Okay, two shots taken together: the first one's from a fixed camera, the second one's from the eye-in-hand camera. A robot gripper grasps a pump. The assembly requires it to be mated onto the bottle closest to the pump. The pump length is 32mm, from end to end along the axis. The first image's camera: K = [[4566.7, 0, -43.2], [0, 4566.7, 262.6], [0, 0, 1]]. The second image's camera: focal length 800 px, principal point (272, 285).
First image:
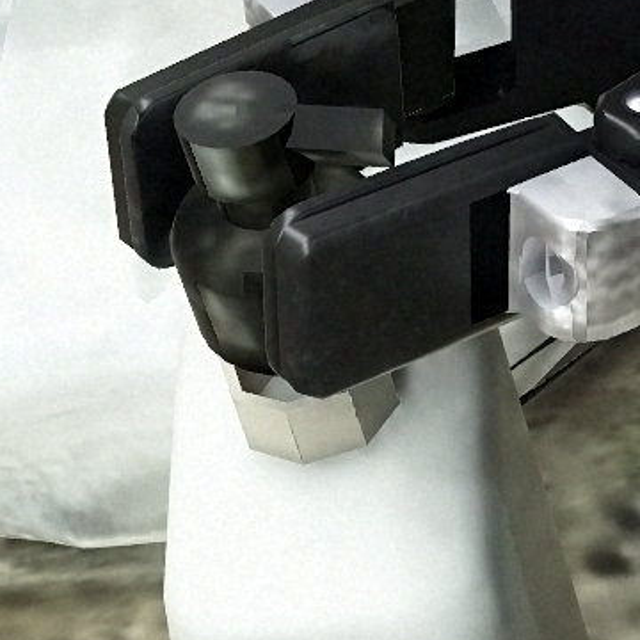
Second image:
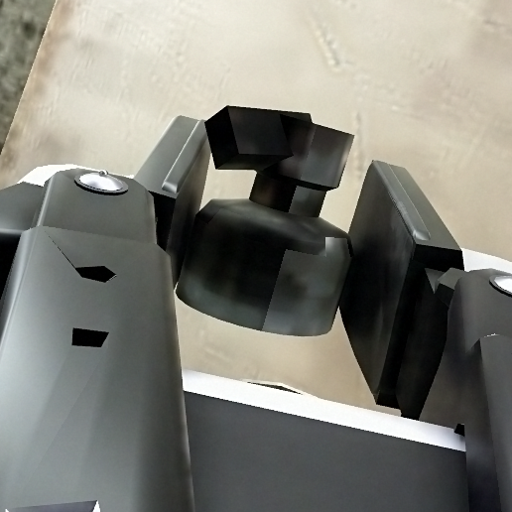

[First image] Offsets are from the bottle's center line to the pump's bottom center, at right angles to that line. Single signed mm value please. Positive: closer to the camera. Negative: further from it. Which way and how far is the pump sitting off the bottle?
8.5
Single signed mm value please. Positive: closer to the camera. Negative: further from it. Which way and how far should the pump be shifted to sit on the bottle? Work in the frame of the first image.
-8.5
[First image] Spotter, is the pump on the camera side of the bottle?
Yes
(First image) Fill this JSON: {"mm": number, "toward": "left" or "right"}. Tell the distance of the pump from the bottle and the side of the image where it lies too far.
{"mm": 2.4, "toward": "right"}
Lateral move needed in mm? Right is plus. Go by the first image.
-2.4 mm
